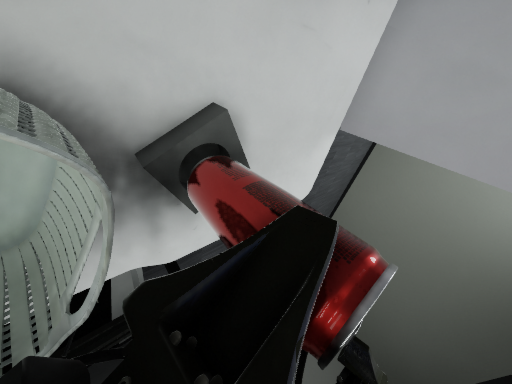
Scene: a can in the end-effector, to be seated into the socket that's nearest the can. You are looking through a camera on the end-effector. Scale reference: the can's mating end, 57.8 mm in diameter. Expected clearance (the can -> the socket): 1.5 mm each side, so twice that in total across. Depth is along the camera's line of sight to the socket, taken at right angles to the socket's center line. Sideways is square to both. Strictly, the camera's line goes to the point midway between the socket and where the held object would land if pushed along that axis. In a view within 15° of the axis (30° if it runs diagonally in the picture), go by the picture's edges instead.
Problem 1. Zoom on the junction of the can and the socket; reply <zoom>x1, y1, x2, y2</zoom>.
<zoom>140, 60, 430, 350</zoom>
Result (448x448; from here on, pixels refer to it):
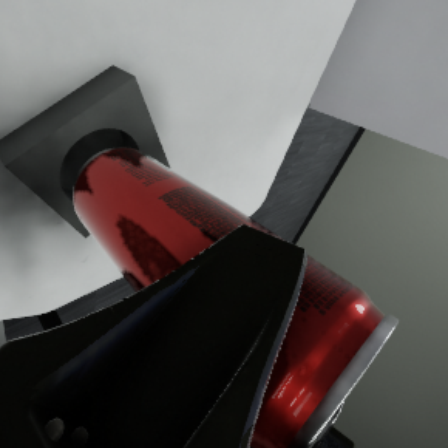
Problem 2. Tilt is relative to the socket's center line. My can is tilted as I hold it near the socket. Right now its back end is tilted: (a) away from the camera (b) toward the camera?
b
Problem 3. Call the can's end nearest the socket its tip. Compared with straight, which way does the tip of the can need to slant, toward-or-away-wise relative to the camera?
Toward the camera
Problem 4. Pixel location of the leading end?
(113, 186)
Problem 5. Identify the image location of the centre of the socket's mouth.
(103, 170)
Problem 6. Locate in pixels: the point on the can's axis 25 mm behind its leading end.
(132, 204)
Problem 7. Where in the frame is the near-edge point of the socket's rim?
(75, 142)
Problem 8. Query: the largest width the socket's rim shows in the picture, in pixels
88
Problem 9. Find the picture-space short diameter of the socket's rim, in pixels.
70
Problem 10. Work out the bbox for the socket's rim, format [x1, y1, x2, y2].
[59, 128, 140, 207]
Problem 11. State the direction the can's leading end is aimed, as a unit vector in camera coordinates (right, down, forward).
[-0.60, -0.45, 0.66]
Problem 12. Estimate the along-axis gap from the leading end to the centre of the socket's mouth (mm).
20.9
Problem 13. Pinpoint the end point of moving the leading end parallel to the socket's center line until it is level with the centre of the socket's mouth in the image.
(98, 171)
